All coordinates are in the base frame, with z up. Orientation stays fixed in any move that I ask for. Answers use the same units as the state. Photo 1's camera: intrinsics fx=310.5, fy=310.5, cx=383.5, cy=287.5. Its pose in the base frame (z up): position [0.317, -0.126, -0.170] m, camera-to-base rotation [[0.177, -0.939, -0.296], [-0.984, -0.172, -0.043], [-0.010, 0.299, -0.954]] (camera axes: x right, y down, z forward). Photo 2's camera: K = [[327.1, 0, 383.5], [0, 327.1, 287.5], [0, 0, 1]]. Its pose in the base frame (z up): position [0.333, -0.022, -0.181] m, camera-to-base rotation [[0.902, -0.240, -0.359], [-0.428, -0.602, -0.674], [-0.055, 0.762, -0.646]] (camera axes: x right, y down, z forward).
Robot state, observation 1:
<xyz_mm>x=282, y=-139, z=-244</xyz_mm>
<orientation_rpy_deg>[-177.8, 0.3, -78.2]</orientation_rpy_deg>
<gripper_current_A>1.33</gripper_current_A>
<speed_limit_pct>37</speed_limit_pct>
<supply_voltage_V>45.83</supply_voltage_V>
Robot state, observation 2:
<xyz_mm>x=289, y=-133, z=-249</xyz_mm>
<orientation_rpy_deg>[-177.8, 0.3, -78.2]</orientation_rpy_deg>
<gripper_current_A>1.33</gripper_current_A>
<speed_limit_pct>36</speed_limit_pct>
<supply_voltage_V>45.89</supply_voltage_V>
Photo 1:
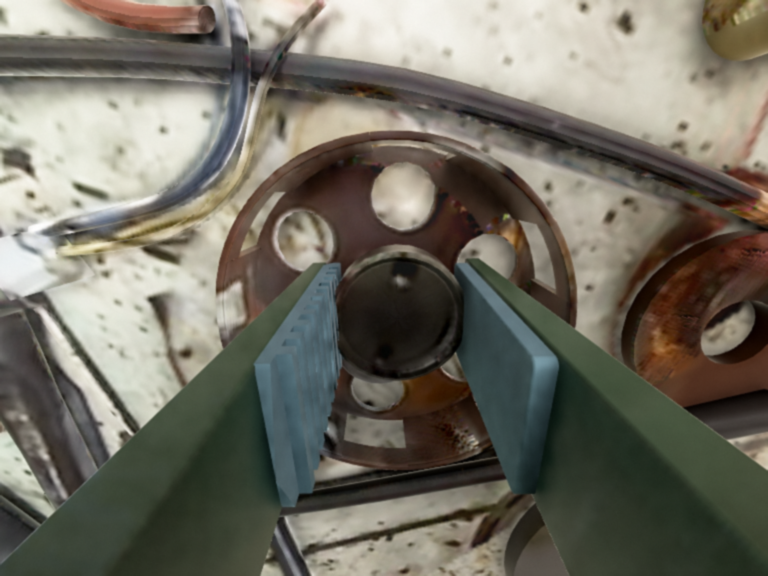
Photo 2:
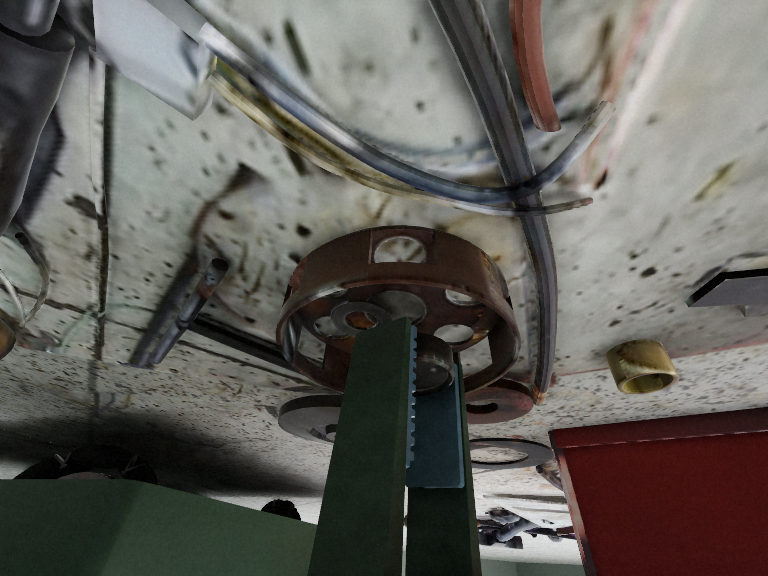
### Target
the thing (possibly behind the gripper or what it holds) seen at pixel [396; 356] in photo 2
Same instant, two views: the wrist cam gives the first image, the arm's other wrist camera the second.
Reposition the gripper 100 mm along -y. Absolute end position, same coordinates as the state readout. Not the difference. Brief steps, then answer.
Now at x=289, y=-133, z=-249
Move by x=0, y=-100, z=0
x: 289 + 0 = 289
y: -133 - 100 = -233
z: -249 + 0 = -249
So: x=289, y=-233, z=-249
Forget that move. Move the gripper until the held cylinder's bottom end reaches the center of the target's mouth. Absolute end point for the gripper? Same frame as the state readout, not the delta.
x=282, y=-134, z=-250
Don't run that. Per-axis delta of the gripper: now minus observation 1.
x=7, y=6, z=-5
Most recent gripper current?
1.33 A
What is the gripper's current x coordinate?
289 mm
